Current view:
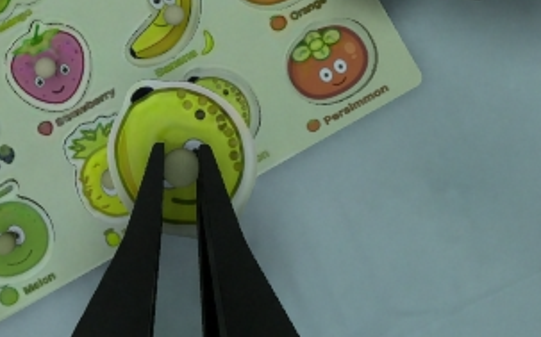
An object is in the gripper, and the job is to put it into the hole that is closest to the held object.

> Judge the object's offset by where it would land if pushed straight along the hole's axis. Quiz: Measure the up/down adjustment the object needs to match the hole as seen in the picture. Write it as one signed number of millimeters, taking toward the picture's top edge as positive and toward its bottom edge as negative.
-7.9 mm

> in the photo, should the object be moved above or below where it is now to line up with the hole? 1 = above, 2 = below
2

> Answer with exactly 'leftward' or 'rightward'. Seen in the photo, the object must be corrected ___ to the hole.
rightward

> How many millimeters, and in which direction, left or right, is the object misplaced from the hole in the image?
22.6 mm, left

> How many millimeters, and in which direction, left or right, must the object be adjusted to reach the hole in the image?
22.6 mm, right
